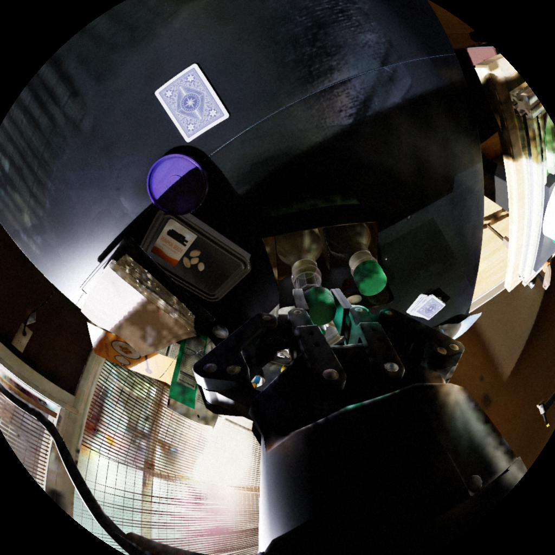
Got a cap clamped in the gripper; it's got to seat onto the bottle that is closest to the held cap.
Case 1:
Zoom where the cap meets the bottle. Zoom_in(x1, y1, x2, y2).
zoom_in(290, 250, 390, 350)
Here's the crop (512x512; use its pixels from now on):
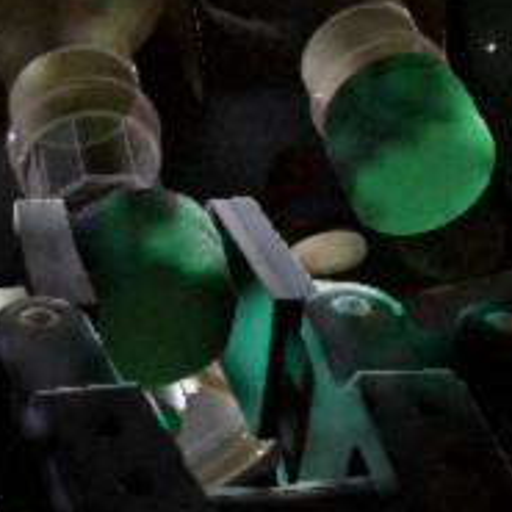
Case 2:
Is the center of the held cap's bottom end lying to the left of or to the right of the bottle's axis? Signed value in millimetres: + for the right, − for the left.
4.3
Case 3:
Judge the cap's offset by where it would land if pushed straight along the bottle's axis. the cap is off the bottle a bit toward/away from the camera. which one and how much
away, 3.5 mm
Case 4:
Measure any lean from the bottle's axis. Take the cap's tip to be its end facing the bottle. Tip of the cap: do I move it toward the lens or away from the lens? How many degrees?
Toward the lens, 7°
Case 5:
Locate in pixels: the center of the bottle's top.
(101, 221)
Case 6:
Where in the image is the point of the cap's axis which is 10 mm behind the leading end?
(147, 296)
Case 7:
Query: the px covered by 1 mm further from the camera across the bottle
4.5
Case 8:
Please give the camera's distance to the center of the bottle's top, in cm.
17.2 cm
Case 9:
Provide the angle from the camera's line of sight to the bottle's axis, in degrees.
46
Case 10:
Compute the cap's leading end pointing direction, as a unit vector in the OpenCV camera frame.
[-0.01, -0.56, 0.83]
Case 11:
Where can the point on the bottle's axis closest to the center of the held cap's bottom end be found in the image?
(105, 243)
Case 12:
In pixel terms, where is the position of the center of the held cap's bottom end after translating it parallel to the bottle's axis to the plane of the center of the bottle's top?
(131, 230)
